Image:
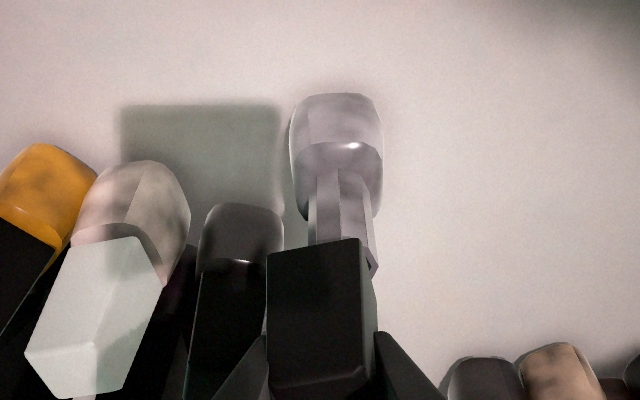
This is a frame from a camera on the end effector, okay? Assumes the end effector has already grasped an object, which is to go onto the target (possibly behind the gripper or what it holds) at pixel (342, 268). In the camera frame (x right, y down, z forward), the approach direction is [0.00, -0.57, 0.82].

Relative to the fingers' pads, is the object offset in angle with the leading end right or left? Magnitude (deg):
Right, 1 degree
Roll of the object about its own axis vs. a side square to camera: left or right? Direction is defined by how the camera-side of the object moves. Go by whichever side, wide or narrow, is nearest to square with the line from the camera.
Left
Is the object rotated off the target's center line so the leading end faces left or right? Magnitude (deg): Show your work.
Leading end at (323, 281)
20 mm back along its center line: (324, 357)
If it were straight, that would be at (324, 357)
The difference has a component of 0.5 px right
At about 5.56 px/mm, that's 0.5 / 5.56 = 0.1 mm
Its back end leans asin(0.1 / 20) = 0° that way
So: 0 degrees
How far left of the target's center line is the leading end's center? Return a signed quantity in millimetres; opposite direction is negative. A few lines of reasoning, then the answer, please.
Leading end at (323, 281), target at (342, 268)
Gap along the axis ≈ 4.0 mm
Pushed straight on, it lands at (323, 268)
Its miss has a component of 19.9 px left
Scale that way ≈ 4.69 px/mm
Offset = 19.9 / 4.69 = 4.2 mm
So: 4.2
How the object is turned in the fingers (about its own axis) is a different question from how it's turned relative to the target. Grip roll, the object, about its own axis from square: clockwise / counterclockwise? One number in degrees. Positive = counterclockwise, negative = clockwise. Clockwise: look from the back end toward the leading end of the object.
12
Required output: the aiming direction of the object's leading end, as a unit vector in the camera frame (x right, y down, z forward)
[-0.01, -0.57, 0.82]
